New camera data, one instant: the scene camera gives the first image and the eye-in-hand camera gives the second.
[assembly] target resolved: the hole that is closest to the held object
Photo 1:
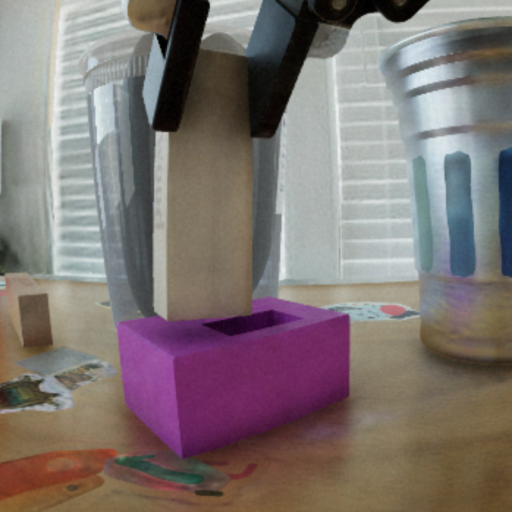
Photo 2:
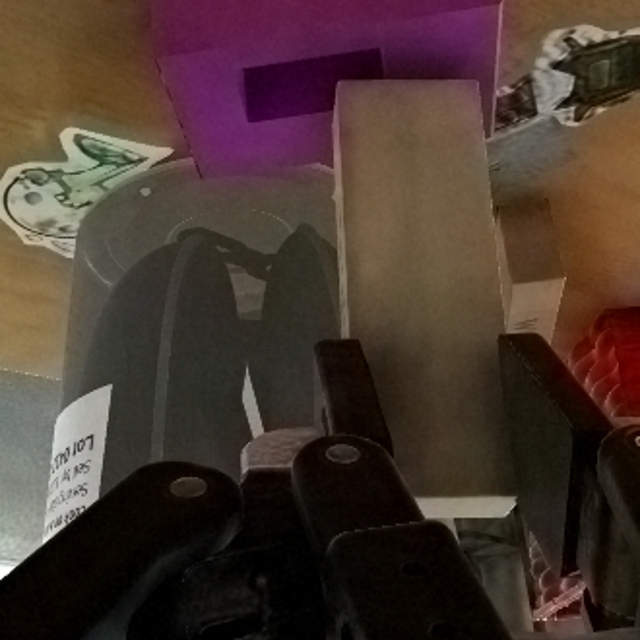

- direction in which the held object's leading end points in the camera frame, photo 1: [0.00, 1.00, -0.09]
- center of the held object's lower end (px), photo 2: (402, 102)
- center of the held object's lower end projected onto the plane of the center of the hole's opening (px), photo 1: (203, 329)
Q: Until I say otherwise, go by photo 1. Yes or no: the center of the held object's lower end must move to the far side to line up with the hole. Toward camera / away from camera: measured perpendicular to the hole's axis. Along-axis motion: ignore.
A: yes
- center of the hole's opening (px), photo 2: (313, 86)
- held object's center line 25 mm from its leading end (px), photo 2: (412, 221)
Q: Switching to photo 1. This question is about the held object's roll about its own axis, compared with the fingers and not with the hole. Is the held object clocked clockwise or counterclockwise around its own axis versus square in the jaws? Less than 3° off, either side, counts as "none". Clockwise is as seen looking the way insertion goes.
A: none
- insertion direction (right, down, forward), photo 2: [-0.07, -0.90, 0.43]
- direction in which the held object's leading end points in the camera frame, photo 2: [-0.01, -0.91, 0.41]
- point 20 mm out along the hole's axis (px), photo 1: (250, 257)
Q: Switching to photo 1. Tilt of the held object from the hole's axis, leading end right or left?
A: left
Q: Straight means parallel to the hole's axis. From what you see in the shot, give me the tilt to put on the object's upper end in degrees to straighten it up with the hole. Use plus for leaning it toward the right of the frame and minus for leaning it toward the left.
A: -2°
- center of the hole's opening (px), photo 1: (253, 321)
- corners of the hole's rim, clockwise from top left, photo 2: (232, 70), (384, 46), (388, 102), (248, 123)
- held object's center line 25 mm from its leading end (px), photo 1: (202, 228)
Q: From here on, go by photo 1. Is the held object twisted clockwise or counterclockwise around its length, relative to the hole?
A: clockwise
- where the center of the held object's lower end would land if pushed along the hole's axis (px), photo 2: (399, 82)
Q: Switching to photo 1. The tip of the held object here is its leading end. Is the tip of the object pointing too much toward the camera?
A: Yes
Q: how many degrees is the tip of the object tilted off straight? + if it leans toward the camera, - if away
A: +3°
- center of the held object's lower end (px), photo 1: (202, 314)
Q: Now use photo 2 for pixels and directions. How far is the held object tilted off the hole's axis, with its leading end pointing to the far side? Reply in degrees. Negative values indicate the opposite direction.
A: -1
